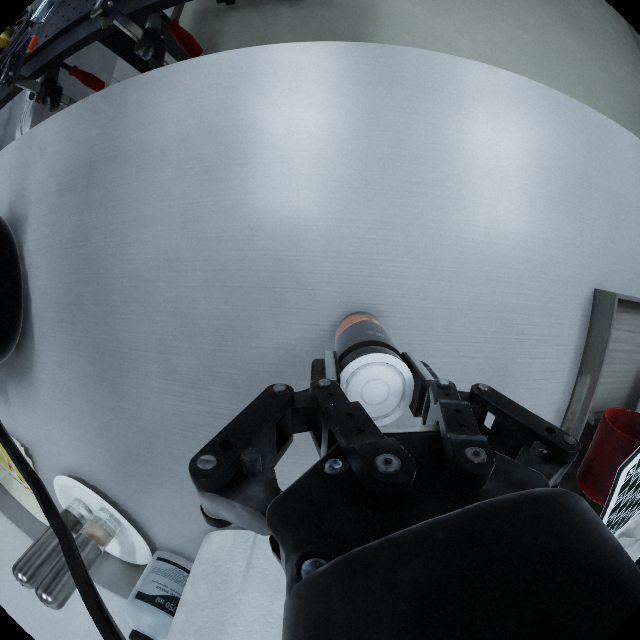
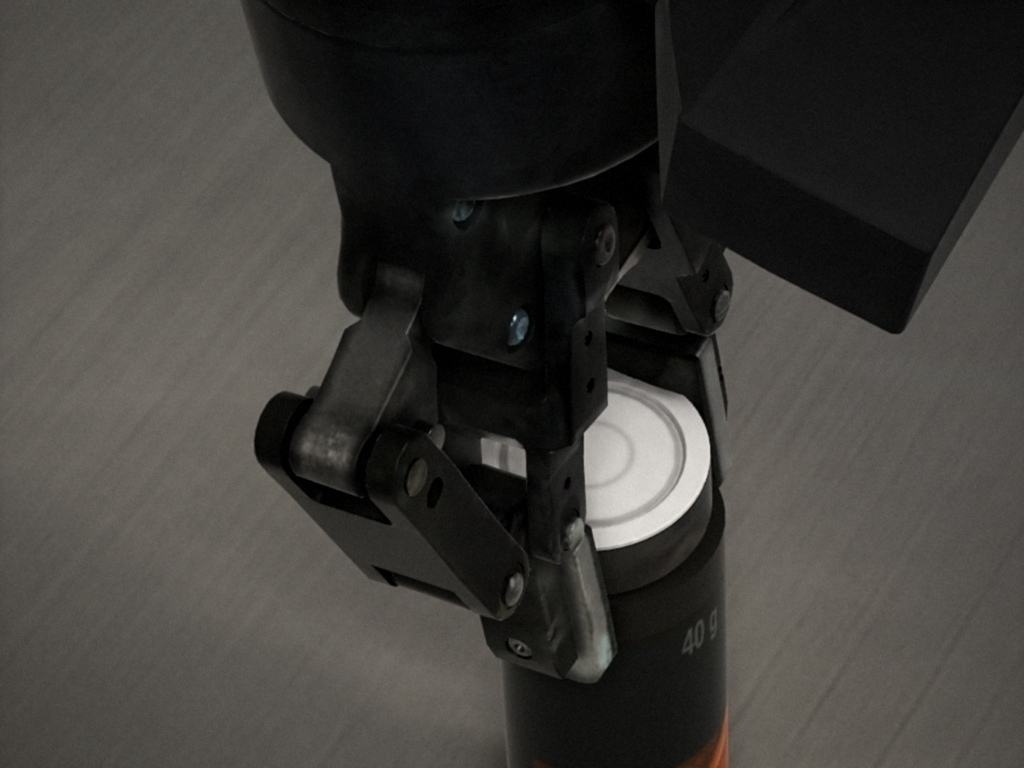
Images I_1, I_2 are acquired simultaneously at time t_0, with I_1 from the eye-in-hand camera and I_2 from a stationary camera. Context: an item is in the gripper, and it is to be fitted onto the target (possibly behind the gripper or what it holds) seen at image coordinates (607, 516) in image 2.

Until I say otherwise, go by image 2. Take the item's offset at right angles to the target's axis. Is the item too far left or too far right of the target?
left
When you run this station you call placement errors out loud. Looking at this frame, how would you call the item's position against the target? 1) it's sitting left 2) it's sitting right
1
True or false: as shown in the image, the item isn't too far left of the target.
False
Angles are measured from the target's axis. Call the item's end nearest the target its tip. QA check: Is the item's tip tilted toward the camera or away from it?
The tip is tilted 4° away from the camera.
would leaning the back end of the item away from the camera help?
yes
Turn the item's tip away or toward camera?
toward
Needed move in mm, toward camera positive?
1 mm
